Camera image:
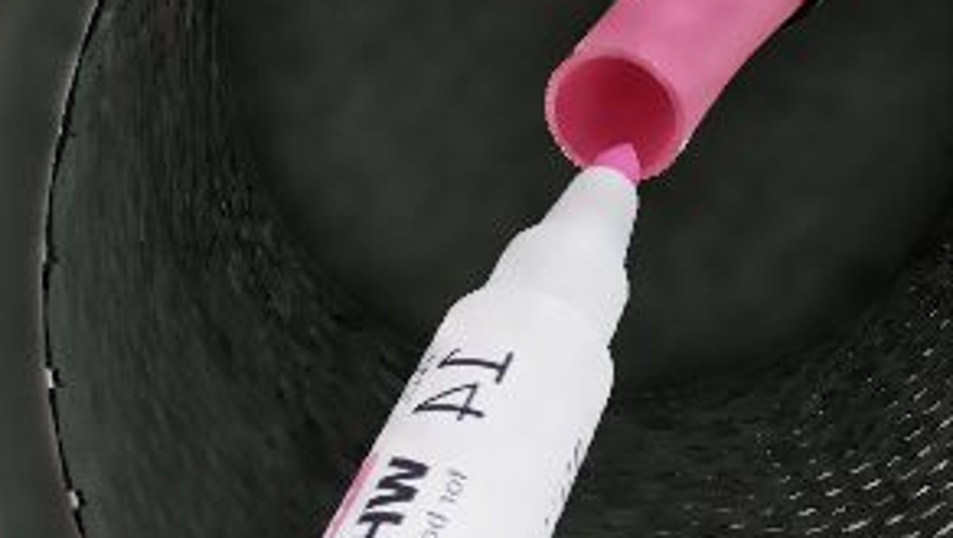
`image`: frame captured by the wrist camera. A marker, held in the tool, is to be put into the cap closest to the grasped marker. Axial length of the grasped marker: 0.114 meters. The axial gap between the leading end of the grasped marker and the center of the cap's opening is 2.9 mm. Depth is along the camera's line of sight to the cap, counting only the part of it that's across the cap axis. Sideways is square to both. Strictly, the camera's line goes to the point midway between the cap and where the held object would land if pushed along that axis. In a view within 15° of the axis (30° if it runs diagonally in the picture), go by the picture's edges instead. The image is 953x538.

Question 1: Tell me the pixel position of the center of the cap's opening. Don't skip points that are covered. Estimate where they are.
(614, 115)

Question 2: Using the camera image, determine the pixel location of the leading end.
(628, 147)

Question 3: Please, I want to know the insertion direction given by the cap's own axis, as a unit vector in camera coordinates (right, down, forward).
[0.34, -0.41, 0.85]

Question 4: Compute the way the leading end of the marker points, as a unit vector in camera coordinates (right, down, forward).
[0.29, -0.52, 0.81]

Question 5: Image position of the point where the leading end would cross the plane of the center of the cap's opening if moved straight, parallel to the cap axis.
(640, 130)

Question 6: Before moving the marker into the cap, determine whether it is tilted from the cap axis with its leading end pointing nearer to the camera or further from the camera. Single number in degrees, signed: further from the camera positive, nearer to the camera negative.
-4

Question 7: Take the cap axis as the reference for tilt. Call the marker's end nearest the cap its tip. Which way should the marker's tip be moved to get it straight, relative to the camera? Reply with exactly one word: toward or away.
away

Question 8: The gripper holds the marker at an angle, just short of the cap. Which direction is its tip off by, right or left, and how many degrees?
Left, 6 degrees

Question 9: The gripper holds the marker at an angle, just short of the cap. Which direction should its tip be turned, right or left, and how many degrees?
Right, 6 degrees
